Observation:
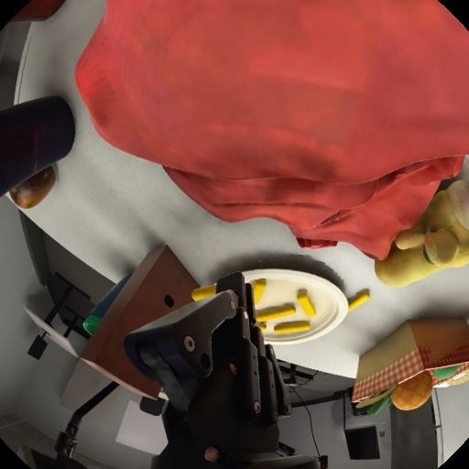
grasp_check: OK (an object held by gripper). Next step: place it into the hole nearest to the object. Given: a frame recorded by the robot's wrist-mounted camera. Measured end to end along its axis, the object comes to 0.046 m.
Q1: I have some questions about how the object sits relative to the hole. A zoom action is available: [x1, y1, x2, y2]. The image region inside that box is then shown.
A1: [140, 260, 240, 360]
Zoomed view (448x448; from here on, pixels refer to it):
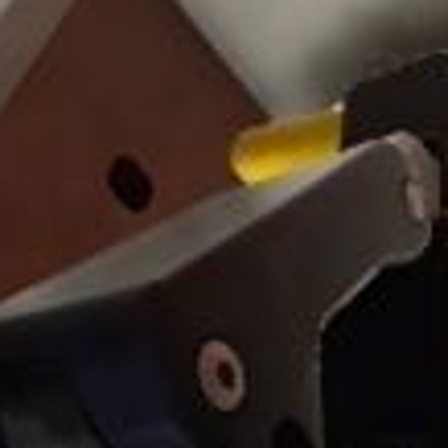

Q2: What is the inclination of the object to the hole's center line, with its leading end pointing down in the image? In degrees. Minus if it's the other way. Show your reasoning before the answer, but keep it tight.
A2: Leading end at (243, 163)
20 mm back along its center line: (329, 145)
If it were straight, that would be at (327, 147)
The difference has a component of 1.8 px up in the image
At about 5.44 px/mm, that's 1.8 / 5.44 = 0.3 mm
Its back end leans asin(0.3 / 20) = 1° that way, so its leading end points down in the image
Answer: 1

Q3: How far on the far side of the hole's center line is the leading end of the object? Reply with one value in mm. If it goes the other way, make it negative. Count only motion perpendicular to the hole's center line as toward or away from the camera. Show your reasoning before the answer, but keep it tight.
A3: Leading end at (243, 163), hole at (130, 183)
Gap along the axis ≈ 36.4 mm
Pushed straight in, it lands at (115, 184)
Its miss has a component of 14.7 px toward the camera
Scale that way ≈ 3.24 px/mm
Offset = 14.7 / 3.24 = 4.5 mm
Answer: -4.5

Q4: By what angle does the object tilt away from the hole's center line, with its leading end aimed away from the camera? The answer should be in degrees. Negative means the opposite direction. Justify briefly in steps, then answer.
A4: If it were straight, the object would be seen about 51° from end-on
It's seen about 53° from end-on
Its back end leans 53 - 51 = 2° away from the camera, so its leading end points toward the camera
Answer: -2
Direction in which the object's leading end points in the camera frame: [-0.87, 0.31, 0.37]
